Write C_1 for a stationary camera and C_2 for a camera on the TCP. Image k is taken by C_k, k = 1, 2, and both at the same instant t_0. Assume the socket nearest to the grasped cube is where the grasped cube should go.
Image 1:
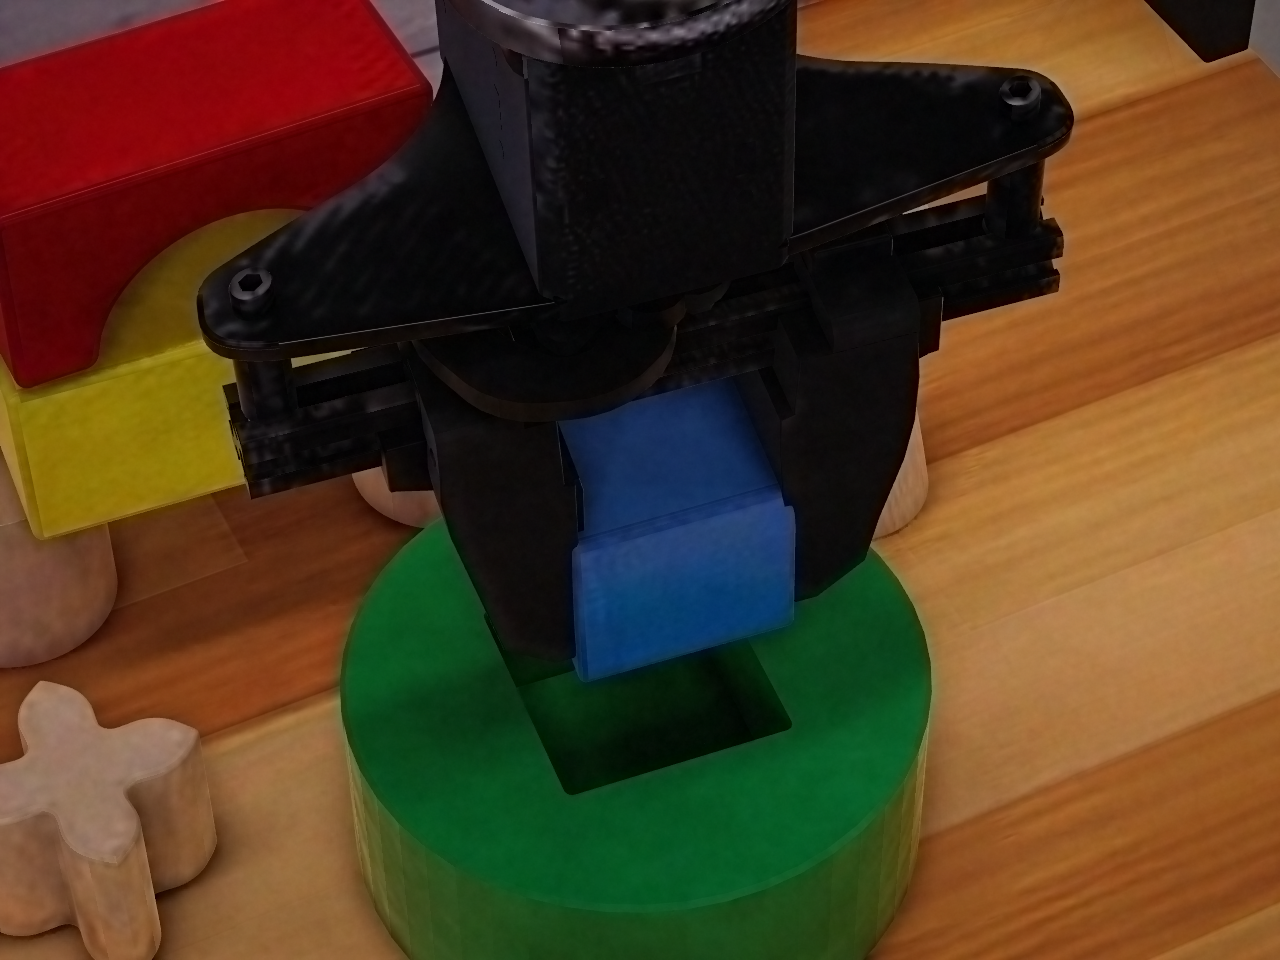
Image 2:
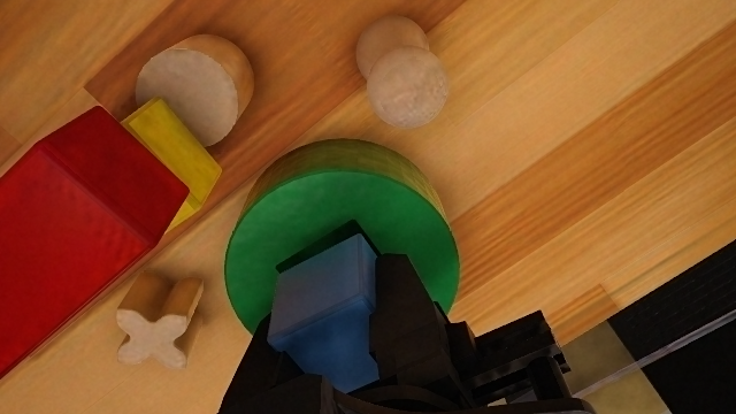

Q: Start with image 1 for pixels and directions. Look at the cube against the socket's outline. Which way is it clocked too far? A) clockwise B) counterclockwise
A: A
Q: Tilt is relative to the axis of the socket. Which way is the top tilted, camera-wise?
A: Toward the camera.
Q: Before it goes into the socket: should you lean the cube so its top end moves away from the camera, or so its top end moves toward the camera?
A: away
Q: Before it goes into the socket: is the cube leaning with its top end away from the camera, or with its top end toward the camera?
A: toward
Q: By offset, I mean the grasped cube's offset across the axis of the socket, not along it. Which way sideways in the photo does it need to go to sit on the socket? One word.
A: left
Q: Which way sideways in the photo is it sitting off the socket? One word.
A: right
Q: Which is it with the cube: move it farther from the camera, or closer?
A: Move it closer to the camera, 5.5 mm.
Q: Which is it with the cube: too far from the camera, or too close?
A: Too far from the camera, 5.5 mm.
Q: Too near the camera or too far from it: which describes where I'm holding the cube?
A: Too far from it.
